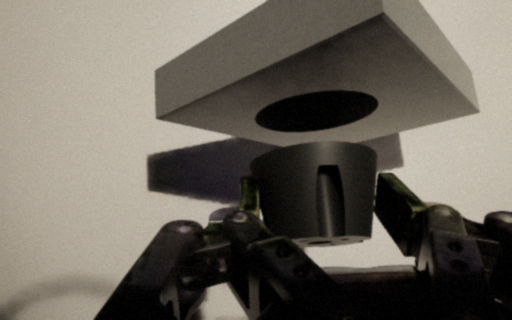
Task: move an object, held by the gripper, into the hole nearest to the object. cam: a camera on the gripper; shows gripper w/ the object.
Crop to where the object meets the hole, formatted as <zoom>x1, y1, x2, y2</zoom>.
<zoom>150, 20, 430, 300</zoom>
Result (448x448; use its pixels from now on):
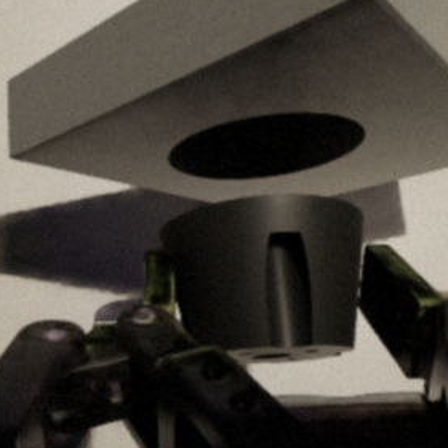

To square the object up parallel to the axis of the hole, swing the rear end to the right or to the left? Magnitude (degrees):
0.4 degrees right

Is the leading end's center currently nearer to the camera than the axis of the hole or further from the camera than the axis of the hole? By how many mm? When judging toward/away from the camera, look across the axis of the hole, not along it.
8.4 mm nearer

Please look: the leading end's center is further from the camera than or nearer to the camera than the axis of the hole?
nearer

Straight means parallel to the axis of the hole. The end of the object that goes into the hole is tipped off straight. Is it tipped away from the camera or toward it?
away

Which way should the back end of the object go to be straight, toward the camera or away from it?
Away from the camera, by 7.6°.
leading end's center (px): (259, 232)
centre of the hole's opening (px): (264, 151)
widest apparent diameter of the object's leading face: 206 px
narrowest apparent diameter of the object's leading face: 63 px
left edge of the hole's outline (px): (169, 163)
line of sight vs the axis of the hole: 72.0 degrees
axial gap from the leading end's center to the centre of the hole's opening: 28.7 mm
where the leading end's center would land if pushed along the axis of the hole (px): (249, 145)
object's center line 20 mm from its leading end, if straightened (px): (266, 296)
